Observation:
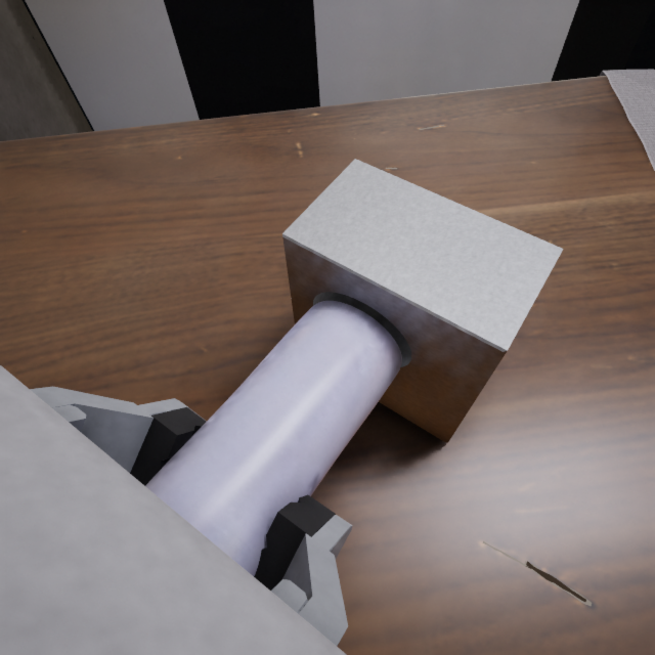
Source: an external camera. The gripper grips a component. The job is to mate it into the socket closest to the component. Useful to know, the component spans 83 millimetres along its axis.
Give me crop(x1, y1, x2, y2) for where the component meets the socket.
crop(160, 210, 530, 580)
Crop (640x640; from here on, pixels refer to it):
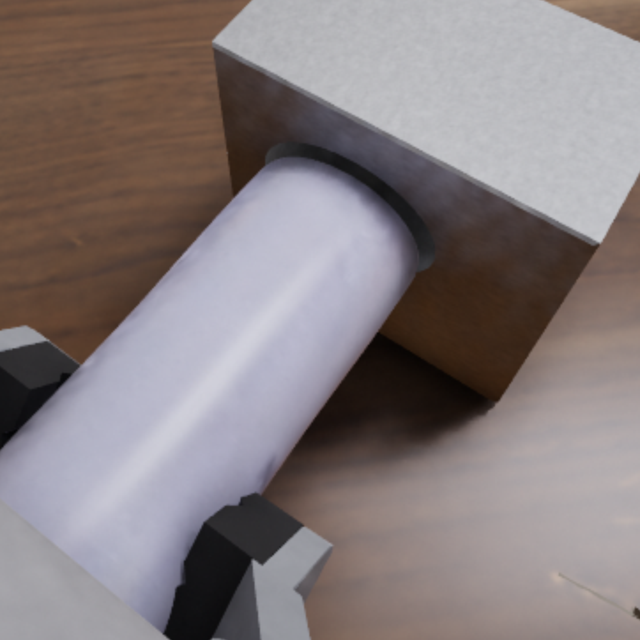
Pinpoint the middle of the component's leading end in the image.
(339, 220)
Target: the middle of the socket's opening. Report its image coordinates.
(346, 209)
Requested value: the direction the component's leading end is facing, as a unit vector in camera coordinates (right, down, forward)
[0.56, -0.65, 0.52]
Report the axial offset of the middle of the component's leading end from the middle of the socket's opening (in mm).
2.7 mm
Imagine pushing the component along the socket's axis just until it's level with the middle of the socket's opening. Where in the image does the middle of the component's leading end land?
(346, 209)
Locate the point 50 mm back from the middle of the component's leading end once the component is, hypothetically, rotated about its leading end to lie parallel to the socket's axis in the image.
(172, 442)
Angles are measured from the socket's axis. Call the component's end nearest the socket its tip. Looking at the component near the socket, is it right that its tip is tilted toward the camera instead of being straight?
No
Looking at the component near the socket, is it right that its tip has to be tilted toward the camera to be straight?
Yes
